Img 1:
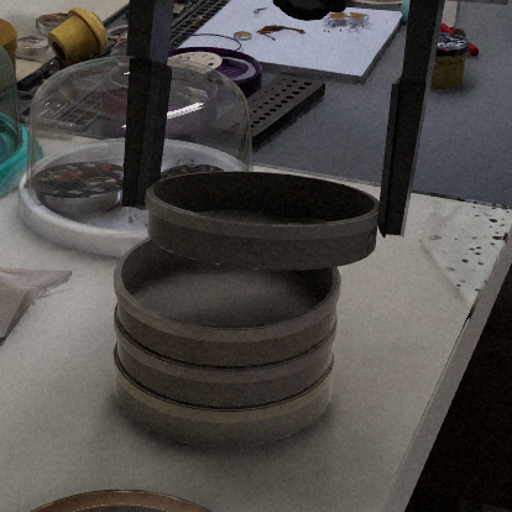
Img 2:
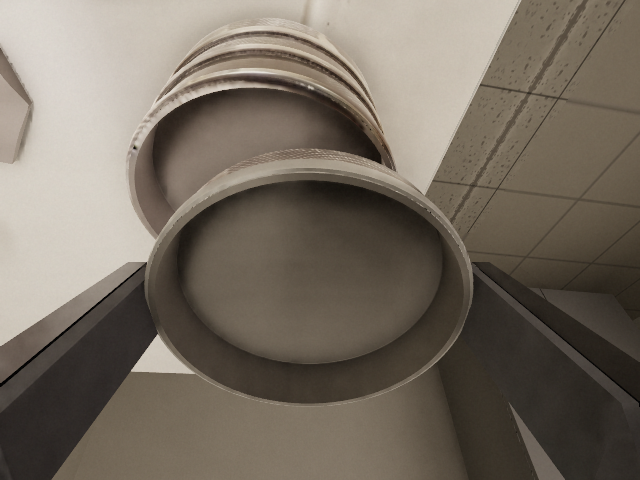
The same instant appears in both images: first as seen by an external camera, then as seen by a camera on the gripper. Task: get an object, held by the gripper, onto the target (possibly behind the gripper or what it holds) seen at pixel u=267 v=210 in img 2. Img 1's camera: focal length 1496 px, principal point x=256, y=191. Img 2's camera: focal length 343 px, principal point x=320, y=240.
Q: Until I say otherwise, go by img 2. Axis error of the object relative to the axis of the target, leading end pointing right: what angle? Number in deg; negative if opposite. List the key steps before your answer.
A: Leading end at x=311, y=279
10 mm back along its center line: x=311, y=308
If it were straight, that would be at x=311, y=314
The difference has a component of 1.2 px left
At about 4.47 px/mm, that's 1.2 / 4.47 = 0.3 mm
Its back end leans asin(0.3 / 10) = 2° that way, so its leading end points right
=> 2
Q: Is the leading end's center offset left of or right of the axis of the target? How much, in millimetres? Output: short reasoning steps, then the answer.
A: Leading end at x=311, y=279, target at x=267, y=210
Gap along the axis ≈ 16.5 mm
Pushed straight on, it lands at x=310, y=231
Its miss has a component of 43.9 px right
Scale that way ≈ 3.72 px/mm
Offset = 43.9 / 3.72 = 11.8 mm
=> right, 11.8 mm
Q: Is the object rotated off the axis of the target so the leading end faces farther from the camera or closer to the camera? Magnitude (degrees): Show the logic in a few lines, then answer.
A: Leading end at x=311, y=279
10 mm back along its center line: x=311, y=308
If it were straight, that would be at x=311, y=314
The difference has a component of 5.2 px closer to the camera
At about 2.44 px/mm, that's 5.2 / 2.44 = 2.1 mm
Its back end leans asin(2.1 / 10) = 12° that way, so its leading end points farther from the camera
=> farther, 12°
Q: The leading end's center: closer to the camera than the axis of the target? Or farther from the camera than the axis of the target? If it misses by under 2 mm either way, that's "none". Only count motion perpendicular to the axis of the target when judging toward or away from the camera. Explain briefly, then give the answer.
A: Img 2: leading end at x=311, y=279, target at x=267, y=210
Img 1: leading end at x=261, y=239, target at x=227, y=272
Let g be the gap along the axis, d the offset away from img 2's camera, and s the offset to the right in img 2
s ≈ 11.8 mm
In img 2 it looks 15.3 mm out along the axis: 0.67 g + 0.74 d - 0.07 s = 15.3
In img 1 it looks 9.9 mm out along the axis: 0.88 g - 0.45 d - 0.13 s = 9.9
Solving: g = 16.5 mm, d = 6.9 mm
=> farther
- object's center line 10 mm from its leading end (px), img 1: x=263, y=206
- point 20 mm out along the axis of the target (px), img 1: x=229, y=213
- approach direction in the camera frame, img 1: [-0.03, 0.91, 0.42]
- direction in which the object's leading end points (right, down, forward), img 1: [-0.06, 0.97, 0.22]
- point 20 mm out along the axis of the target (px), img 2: x=260, y=271
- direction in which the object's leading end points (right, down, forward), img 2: [-0.03, -0.56, 0.83]
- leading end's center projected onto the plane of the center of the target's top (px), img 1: x=259, y=289
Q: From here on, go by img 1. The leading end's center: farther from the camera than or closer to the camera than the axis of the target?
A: closer
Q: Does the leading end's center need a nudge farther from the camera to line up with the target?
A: yes
